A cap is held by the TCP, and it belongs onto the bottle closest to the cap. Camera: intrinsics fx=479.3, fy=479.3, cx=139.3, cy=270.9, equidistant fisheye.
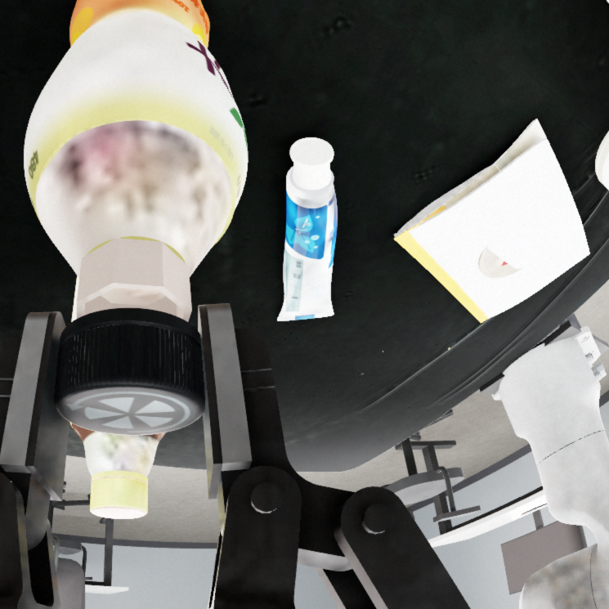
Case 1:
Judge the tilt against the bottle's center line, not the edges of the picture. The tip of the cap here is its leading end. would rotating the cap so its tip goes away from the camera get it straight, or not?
yes
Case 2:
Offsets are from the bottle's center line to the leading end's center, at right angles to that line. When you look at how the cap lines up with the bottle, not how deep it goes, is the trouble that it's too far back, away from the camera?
Yes
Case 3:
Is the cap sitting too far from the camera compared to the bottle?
Yes
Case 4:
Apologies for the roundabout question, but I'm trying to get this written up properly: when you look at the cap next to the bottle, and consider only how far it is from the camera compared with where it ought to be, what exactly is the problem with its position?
It's too far from the camera
